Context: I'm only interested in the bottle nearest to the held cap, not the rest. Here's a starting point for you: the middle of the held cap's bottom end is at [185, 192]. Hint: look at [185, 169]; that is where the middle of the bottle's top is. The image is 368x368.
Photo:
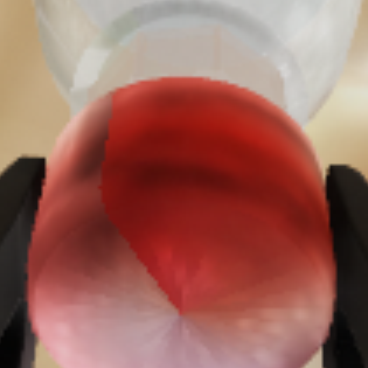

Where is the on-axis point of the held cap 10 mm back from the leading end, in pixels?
[183, 258]
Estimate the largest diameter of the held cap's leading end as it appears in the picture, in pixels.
279 px
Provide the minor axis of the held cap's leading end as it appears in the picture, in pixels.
217 px
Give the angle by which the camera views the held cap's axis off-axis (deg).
42°
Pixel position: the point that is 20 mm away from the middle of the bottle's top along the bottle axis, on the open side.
[180, 276]
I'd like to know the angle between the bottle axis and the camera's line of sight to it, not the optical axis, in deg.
31°
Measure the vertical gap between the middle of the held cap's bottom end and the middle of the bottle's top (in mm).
5.2 mm
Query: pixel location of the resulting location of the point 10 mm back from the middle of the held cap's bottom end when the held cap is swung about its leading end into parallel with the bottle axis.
[183, 245]
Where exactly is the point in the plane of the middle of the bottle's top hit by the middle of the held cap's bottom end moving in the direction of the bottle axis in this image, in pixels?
[186, 167]
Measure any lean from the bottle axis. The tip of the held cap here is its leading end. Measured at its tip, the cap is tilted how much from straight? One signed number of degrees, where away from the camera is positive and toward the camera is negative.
-10°
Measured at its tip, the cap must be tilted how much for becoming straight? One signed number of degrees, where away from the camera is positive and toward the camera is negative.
+10°
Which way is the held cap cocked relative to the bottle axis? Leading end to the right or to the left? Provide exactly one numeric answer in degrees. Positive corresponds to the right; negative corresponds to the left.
-1
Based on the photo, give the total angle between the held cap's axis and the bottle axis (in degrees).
10°
